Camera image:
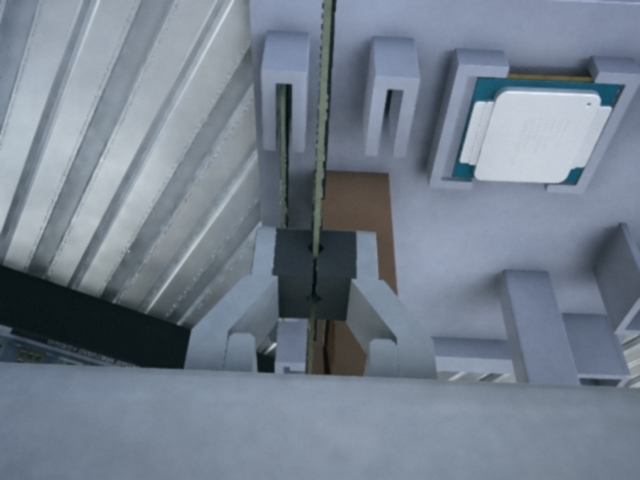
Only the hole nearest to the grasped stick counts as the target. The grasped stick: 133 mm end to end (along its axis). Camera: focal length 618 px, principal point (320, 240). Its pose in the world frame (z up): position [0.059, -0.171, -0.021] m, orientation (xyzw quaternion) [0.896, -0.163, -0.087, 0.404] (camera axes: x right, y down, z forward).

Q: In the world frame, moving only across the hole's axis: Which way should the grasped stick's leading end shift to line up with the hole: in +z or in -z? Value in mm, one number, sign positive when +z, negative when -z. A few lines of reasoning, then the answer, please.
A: Move right ≈ 6.0 mm, along [0.92, -0.40, 0.04]
Move away from the camera ≈ 3.9 mm, along [0.04, -0.02, -1.00]
z: 6.0 × 0.04 + 3.9 × -1.0 = -3.7 mm
Answer: -3.7
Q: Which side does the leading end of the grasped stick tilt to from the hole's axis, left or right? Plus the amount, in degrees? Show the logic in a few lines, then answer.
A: Leading end at (310, 345)
50 mm back along its center line: (315, 242)
If it were straight, that would be at (315, 247)
The difference has a component of 0.8 px left
At about 3.69 px/mm, that's 0.8 / 3.69 = 0.2 mm
Its tail end leans asin(0.2 / 50) = 0° that way
Answer: 0°
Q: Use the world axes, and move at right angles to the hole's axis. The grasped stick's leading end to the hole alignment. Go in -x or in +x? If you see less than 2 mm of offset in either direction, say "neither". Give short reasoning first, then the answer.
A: Move right ≈ 6.0 mm, along [0.92, -0.40, 0.04]
Move away from the camera ≈ 3.9 mm, along [0.04, -0.02, -1.00]
x: 6.0 × 0.92 + 3.9 × 0.04 = 5.7 mm
Answer: +x
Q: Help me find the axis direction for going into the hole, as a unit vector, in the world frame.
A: [-0.40, -0.92, 0.00]
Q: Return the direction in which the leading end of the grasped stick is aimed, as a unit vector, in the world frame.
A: [-0.40, -0.92, 0.03]
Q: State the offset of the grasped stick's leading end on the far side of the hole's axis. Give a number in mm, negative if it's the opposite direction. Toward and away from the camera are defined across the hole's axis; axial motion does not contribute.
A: -3.9
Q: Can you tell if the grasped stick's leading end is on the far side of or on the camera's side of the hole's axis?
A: Camera's side
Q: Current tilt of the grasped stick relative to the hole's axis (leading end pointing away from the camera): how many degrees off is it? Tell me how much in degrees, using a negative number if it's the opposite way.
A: -2
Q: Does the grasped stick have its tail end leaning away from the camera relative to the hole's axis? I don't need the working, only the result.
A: Yes
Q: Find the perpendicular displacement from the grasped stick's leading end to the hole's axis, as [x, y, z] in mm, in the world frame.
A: [5.7, -2.5, -3.7]
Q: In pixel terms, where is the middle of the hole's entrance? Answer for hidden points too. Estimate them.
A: (328, 339)
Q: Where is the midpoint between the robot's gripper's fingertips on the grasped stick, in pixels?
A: (315, 241)
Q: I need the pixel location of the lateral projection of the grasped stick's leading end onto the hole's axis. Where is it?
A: (329, 336)
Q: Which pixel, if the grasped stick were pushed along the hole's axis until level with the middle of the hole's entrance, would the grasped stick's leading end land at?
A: (310, 348)
